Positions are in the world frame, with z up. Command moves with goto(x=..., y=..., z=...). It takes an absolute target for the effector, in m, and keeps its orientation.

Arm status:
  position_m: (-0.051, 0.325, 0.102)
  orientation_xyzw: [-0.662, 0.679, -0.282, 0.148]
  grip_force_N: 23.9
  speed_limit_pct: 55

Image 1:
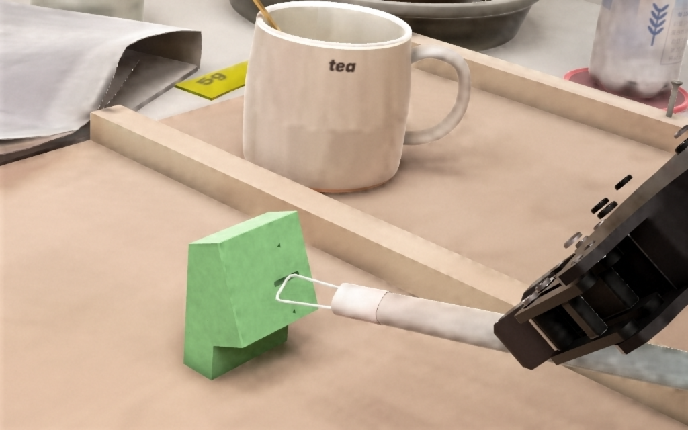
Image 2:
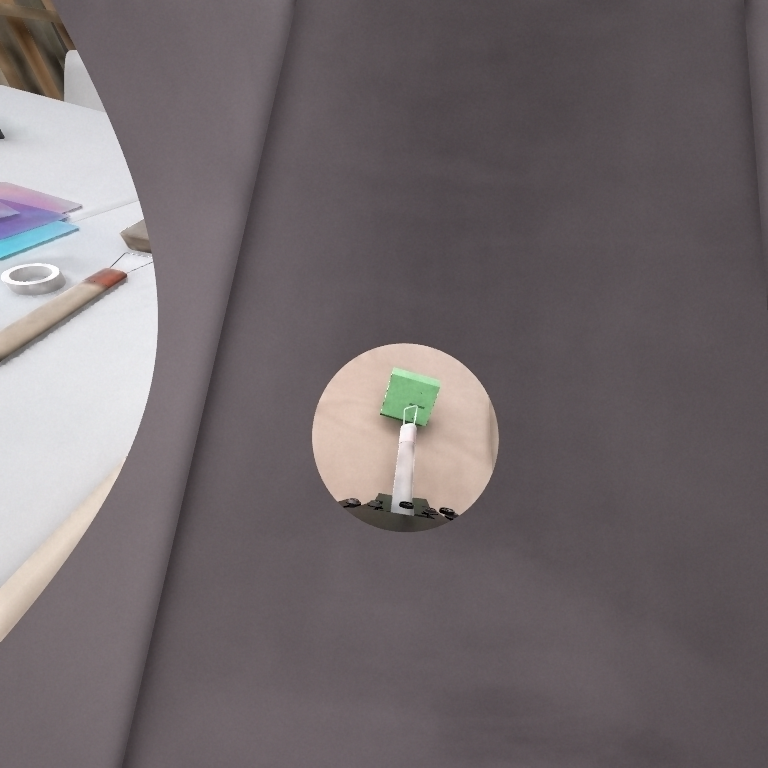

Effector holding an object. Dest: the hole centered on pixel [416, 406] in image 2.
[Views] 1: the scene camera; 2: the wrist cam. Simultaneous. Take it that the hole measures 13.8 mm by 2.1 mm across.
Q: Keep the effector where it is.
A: goto(x=-0.051, y=0.325, z=0.102)
